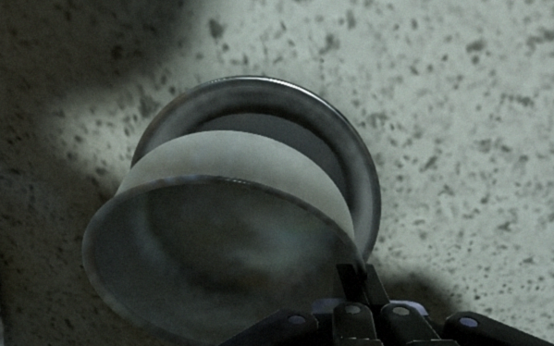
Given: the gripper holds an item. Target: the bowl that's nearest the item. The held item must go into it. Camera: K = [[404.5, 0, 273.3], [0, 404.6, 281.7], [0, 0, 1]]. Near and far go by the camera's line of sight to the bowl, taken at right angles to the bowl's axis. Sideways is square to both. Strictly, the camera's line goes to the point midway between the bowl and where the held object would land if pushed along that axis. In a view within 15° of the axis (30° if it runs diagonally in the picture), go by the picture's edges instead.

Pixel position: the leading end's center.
(239,220)
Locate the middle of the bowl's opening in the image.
(251,217)
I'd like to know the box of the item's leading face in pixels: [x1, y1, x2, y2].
[139, 130, 337, 280]
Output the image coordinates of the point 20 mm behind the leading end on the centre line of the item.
(233,251)
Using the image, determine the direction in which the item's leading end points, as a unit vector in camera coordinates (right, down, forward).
[0.07, -0.78, 0.62]
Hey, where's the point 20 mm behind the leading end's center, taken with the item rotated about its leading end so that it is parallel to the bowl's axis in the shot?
(231,236)
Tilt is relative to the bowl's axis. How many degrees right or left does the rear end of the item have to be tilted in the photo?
10° left.
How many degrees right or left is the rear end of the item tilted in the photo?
10° right.
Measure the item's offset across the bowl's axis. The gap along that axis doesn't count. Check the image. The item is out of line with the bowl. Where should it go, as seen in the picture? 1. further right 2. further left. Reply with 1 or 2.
1
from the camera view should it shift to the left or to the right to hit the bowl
to the right
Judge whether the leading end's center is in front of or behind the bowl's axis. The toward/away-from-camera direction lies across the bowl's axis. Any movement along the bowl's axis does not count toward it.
in front
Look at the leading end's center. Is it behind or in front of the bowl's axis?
in front
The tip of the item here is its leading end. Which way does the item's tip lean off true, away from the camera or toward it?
Toward
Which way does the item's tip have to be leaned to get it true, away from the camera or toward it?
Away
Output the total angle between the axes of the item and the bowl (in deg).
22
